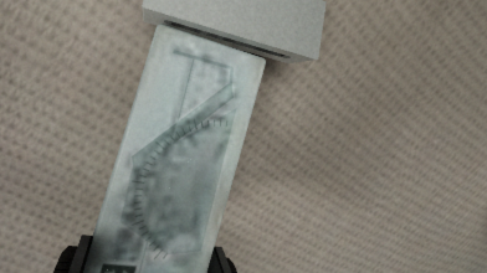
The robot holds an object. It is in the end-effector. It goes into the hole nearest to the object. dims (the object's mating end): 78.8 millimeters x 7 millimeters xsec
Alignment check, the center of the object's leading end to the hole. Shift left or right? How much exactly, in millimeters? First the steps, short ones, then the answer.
Leading end at (215, 41), hole at (230, 40)
Gap along the axis ≈ 2.5 mm
Pushed straight in, it lands at (215, 38)
Its miss has a component of 14.4 px left
Scale that way ≈ 1.5 px/mm
Offset = 14.4 / 1.5 = 9.6 mm
=> Right, 9.6 mm

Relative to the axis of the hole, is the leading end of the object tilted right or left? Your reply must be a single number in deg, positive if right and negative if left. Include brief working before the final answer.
Leading end at (215, 41)
50 mm back along its center line: (193, 114)
If it were straight, that would be at (197, 117)
The difference has a component of 5.3 px left
At about 1.56 px/mm, that's 5.3 / 1.56 = 3.4 mm
Its back end leans asin(3.4 / 50) = 4° that way, so its leading end points right
=> 4

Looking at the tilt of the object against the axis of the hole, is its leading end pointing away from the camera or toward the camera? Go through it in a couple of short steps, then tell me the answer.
If it were straight, the object would be seen about 77° from end-on
It's seen about 83° from end-on
Its back end leans 83 - 77 = 6° away from the camera, so its leading end points toward the camera
=> Toward
